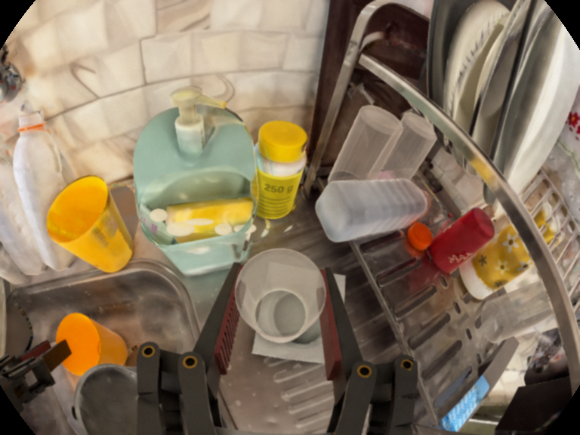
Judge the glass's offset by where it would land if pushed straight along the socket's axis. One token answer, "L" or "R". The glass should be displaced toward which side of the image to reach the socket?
R

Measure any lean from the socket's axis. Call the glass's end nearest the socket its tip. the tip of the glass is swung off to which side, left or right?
right

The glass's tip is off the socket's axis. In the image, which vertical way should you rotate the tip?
Down

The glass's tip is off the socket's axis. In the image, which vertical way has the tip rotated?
Up
